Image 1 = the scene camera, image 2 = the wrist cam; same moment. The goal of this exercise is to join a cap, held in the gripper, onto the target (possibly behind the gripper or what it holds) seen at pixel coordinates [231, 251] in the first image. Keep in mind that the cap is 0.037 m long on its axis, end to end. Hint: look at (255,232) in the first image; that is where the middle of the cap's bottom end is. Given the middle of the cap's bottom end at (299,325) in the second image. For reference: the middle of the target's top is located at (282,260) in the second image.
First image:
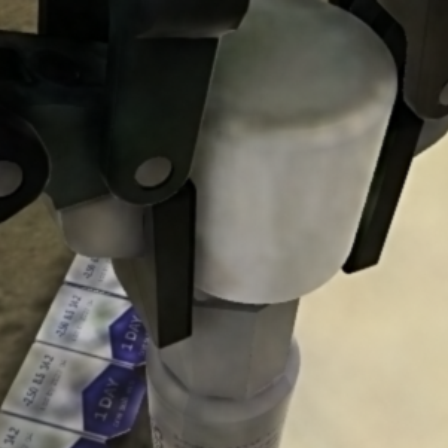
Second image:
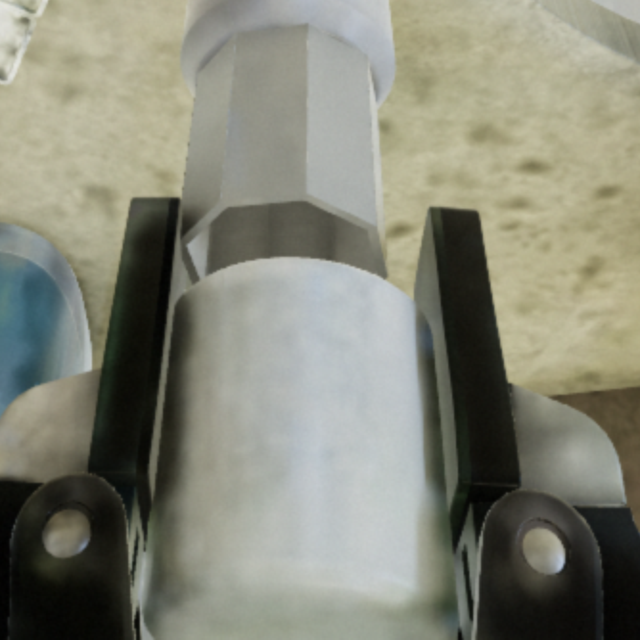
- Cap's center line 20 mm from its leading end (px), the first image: (264,147)
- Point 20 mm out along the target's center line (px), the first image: (237,172)
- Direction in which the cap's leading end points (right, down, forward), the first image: [-0.09, 0.52, 0.85]
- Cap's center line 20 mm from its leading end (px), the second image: (296,480)
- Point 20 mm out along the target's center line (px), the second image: (277,401)
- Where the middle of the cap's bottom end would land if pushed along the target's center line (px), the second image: (300,276)
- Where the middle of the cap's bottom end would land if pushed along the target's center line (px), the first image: (252,259)

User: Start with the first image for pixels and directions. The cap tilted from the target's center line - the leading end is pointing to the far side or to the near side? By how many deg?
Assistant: 1 degree to the far side

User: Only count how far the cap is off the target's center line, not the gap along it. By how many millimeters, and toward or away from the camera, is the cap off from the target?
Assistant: 1.6 mm toward the camera.

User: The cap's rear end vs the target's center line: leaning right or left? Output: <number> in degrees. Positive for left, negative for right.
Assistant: 0
